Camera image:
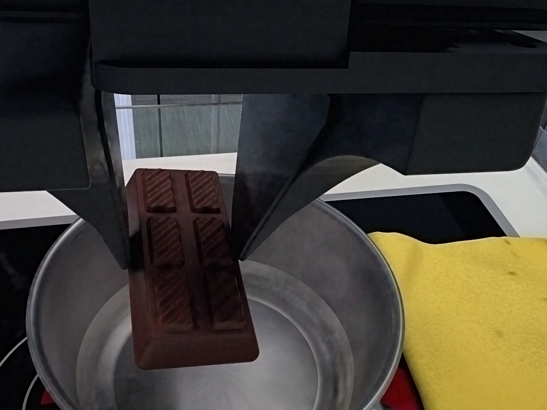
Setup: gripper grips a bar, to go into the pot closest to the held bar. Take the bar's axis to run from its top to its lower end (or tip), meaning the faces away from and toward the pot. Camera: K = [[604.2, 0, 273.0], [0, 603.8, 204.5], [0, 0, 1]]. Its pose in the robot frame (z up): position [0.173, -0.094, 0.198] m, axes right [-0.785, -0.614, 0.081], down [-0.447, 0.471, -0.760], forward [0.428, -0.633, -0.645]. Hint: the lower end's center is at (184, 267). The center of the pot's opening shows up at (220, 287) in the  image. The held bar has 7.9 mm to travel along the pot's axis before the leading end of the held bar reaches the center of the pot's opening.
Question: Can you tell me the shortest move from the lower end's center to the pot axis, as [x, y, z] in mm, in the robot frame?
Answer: [-9.5, -6.7, 0.0]
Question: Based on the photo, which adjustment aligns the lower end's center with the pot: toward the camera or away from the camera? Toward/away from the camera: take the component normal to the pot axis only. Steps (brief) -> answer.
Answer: Lower end at (184, 267), pot at (220, 287)
Gap along the axis ≈ 7.9 mm
Pushed straight in, it lands at (184, 284)
Its miss has a component of 3.6 px away from the camera
Scale that way ≈ 2.34 px/mm
Offset = 3.6 / 2.34 = 1.5 mm
So: Toward
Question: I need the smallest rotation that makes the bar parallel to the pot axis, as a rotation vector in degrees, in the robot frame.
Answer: [-3, 8, 0]
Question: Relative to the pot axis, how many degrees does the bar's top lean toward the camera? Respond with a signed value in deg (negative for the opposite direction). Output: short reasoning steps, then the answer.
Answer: Lower end at (184, 267)
10 mm back along its center line: (188, 245)
If it were straight, that would be at (183, 244)
The difference has a component of 1.2 px toward the camera
At about 2.32 px/mm, that's 1.2 / 2.32 = 0.5 mm
Its top leans asin(0.5 / 10) = 3° that way, so its lower end points away from the camera
So: 3
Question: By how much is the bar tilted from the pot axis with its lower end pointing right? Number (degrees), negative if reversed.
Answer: -8
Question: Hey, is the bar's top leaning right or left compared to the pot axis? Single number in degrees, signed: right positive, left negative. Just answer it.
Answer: 8
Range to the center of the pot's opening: 19.7 cm
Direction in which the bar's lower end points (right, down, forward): [-0.22, 0.72, 0.66]
